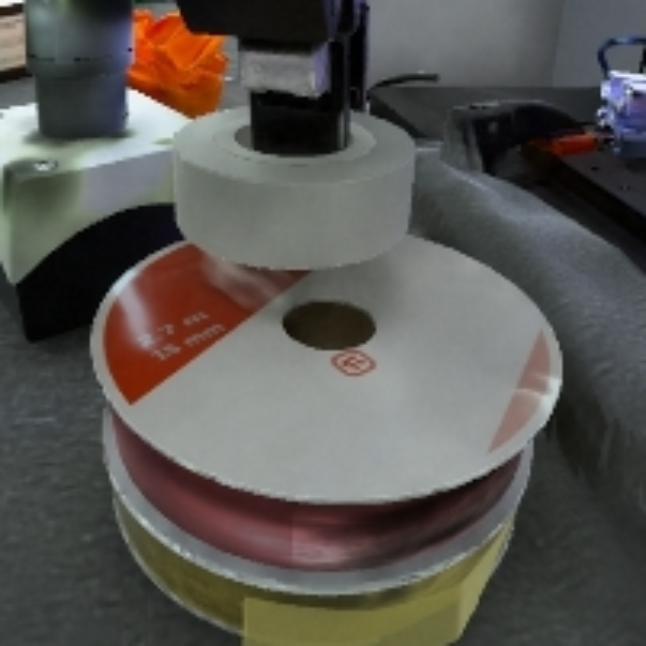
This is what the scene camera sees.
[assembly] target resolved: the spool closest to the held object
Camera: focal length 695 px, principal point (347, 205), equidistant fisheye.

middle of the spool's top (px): (328, 321)
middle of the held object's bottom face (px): (292, 213)
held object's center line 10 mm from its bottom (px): (293, 174)
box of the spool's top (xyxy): [89, 219, 562, 499]
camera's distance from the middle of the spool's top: 14.7 cm
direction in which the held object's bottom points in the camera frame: [-0.05, 0.91, 0.41]
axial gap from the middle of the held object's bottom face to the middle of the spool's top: 12.7 mm
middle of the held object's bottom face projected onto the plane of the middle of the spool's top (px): (290, 261)
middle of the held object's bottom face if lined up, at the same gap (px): (332, 269)

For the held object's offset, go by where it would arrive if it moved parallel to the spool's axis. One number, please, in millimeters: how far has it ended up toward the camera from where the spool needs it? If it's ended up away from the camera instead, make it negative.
-25.1 mm

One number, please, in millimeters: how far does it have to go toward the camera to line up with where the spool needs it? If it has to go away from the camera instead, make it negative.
+25.1 mm
